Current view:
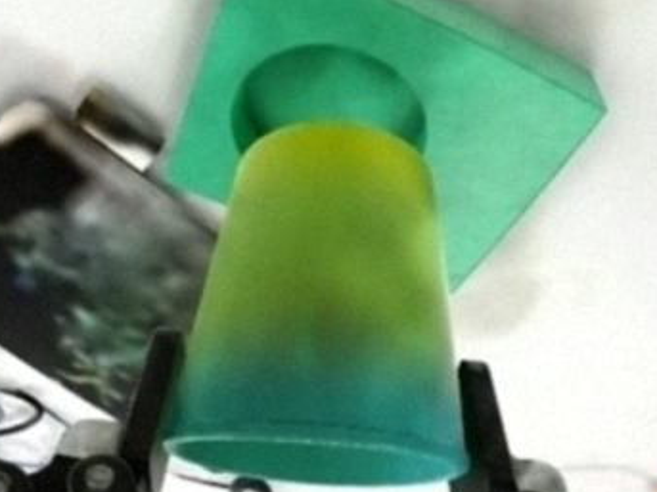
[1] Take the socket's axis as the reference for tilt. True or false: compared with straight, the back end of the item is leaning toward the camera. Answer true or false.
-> false
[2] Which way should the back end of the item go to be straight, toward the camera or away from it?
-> Toward the camera, by 16.0°.
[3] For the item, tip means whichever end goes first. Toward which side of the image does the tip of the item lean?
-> Left
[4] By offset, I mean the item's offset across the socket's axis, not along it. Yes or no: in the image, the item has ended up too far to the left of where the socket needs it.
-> No
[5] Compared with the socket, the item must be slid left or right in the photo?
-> Left
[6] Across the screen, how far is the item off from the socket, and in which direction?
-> 5 mm to the right
